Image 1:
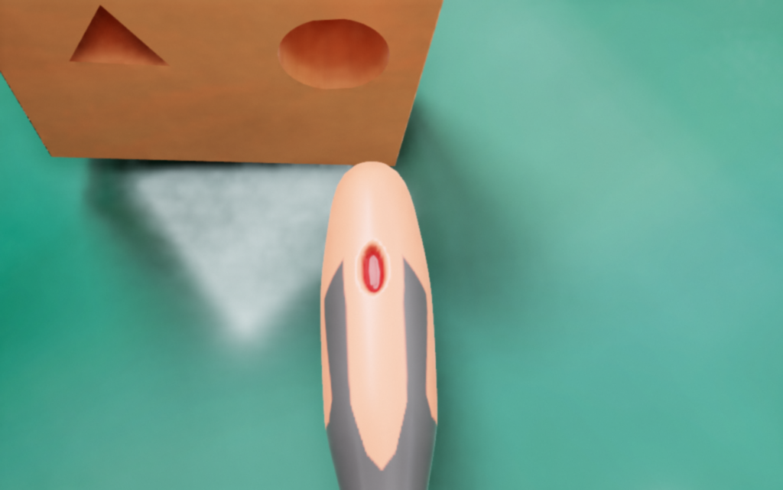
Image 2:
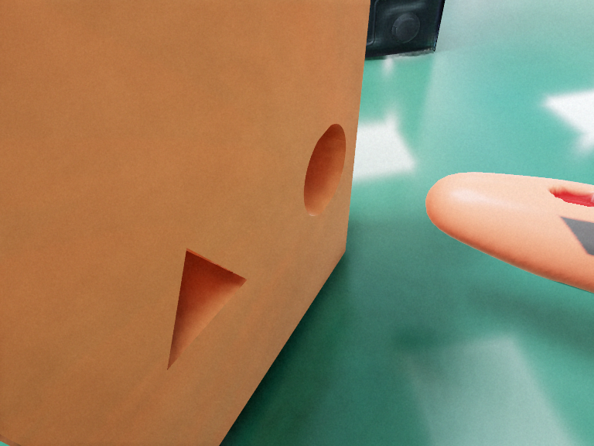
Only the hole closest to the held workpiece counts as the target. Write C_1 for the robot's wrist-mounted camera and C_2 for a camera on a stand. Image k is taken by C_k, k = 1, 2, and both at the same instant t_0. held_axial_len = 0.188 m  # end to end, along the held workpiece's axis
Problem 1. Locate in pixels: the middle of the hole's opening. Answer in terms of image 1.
[334, 56]
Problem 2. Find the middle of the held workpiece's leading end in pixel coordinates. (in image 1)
[370, 166]
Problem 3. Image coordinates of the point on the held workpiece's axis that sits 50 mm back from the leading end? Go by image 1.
[379, 373]
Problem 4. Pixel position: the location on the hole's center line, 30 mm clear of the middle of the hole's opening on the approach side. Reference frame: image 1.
[336, 163]
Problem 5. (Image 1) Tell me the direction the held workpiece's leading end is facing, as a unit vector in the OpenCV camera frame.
[-0.05, -0.92, 0.39]
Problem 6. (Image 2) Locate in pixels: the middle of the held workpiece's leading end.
[426, 195]
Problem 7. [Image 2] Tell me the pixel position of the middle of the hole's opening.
[326, 171]
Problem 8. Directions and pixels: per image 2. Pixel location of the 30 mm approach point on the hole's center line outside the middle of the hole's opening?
[431, 200]
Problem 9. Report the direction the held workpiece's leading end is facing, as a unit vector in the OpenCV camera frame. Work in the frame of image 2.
[-0.86, -0.30, 0.40]
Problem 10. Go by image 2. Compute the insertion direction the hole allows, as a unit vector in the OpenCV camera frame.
[-0.86, -0.31, 0.40]
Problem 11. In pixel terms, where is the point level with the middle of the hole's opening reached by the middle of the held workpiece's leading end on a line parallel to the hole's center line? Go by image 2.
[337, 171]
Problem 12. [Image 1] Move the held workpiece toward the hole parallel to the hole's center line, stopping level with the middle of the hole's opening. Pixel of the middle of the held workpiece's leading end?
[366, 69]
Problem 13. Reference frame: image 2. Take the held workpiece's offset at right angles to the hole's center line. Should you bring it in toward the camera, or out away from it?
In toward the camera
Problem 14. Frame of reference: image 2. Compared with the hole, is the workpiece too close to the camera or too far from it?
Too far
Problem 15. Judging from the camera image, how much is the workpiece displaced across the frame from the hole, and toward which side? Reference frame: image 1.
8.0 mm toward the right
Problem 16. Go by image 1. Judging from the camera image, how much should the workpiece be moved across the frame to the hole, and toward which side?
8.0 mm toward the left
